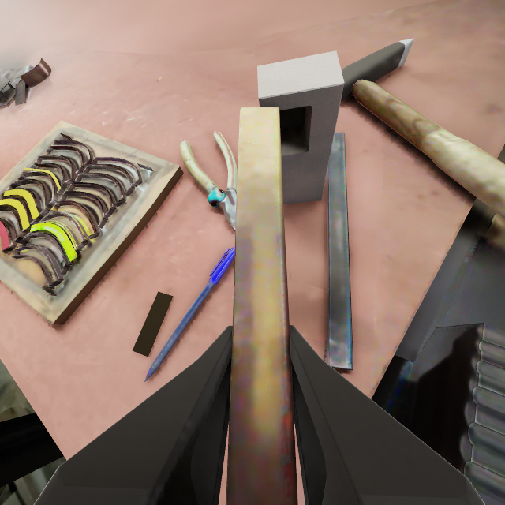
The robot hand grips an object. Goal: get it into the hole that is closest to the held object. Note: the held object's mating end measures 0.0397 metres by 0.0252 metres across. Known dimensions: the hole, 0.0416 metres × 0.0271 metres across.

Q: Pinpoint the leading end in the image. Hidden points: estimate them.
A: (259, 132)

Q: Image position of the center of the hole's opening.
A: (292, 133)

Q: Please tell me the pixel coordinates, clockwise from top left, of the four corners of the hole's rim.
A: (272, 111), (312, 105), (308, 152), (276, 156)

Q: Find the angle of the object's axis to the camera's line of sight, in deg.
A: 42.0

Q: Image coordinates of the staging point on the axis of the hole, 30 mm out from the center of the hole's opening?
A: (295, 164)

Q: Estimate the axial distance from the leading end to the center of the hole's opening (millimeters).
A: 10

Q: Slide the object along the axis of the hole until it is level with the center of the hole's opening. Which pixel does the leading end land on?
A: (259, 122)

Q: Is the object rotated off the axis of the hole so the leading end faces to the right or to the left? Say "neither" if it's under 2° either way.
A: neither

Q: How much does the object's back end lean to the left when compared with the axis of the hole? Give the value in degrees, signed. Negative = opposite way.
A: 1.5

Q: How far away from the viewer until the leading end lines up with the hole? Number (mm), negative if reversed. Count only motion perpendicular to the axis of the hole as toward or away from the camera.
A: 14

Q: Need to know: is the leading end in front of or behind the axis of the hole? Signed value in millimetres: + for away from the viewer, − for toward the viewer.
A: -14

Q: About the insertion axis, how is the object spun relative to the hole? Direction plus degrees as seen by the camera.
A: CW 8.1°

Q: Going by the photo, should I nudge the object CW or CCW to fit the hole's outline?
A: Nudge it 8.1° CCW.

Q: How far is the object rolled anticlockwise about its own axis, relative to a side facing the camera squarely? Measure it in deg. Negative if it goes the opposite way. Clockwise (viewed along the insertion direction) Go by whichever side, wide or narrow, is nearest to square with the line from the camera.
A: -0.6

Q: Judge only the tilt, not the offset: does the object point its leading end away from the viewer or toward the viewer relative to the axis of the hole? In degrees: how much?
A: 1.2° toward

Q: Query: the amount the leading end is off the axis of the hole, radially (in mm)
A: 28
